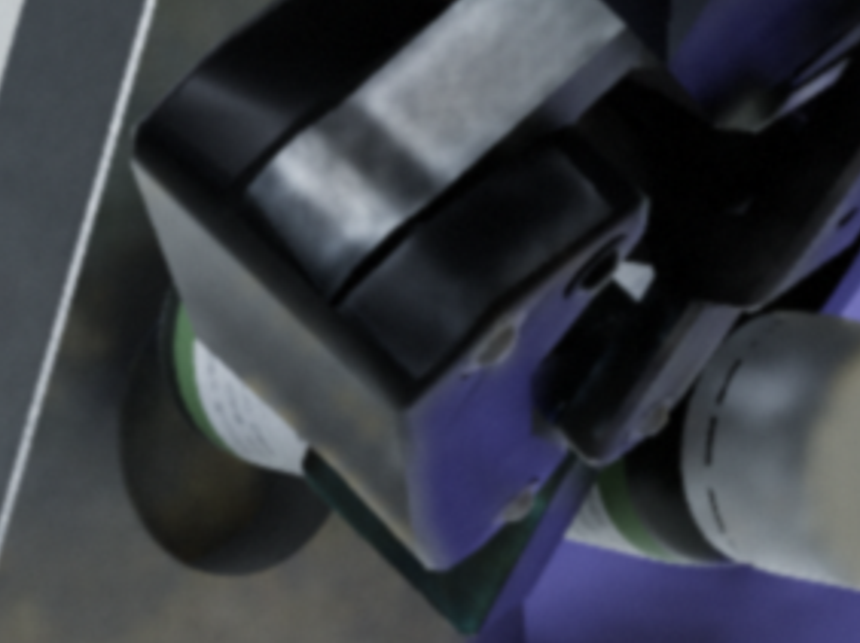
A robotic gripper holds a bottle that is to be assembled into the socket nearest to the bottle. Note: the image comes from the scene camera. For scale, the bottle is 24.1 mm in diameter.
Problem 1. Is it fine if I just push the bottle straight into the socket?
No. Tilt the bottle's back end 3.9° toward the top of the picture and 3.8° toward the viewer, pivoting on its leading end. Move the bottle 9 mm toward the bottom of the picture and 4 mm away from the viewer. Then push it straight in.

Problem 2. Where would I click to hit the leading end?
(244, 327)

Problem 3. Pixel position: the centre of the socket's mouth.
(239, 424)

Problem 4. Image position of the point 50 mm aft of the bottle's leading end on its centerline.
(635, 408)

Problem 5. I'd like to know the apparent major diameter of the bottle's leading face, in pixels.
247 px

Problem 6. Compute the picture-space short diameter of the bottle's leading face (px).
182 px

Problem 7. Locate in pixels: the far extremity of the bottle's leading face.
(334, 337)

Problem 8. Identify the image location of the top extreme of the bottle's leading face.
(264, 204)

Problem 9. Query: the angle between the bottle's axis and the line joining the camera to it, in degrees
42.3°

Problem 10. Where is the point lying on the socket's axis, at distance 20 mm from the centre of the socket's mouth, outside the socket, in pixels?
(377, 442)

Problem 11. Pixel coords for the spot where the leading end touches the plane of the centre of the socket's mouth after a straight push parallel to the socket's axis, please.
(215, 324)
